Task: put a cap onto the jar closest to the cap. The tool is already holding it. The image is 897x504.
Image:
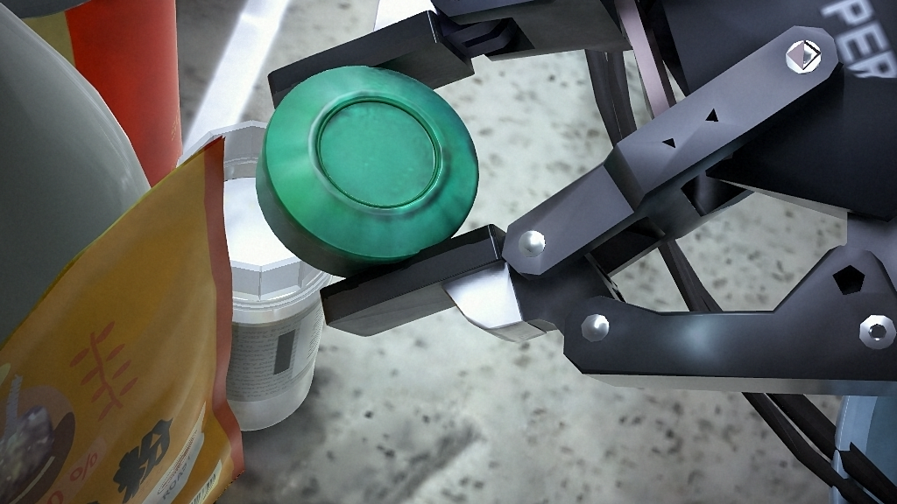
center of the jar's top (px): [256, 193]
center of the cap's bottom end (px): [356, 189]
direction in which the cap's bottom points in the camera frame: [-0.26, 0.36, 0.90]
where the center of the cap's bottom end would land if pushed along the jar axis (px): [351, 214]
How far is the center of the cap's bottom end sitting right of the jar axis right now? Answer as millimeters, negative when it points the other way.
20.1
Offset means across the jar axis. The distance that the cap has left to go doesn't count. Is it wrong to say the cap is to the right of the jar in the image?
No
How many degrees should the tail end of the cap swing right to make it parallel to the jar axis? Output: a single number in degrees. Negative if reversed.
-6.6
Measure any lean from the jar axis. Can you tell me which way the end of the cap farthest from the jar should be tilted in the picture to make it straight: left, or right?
Left
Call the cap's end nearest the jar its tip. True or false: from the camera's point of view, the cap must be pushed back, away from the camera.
True
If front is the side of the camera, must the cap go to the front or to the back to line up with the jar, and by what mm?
To the back, 2.3 mm.
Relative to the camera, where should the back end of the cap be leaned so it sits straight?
Away from the camera
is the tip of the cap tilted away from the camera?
yes
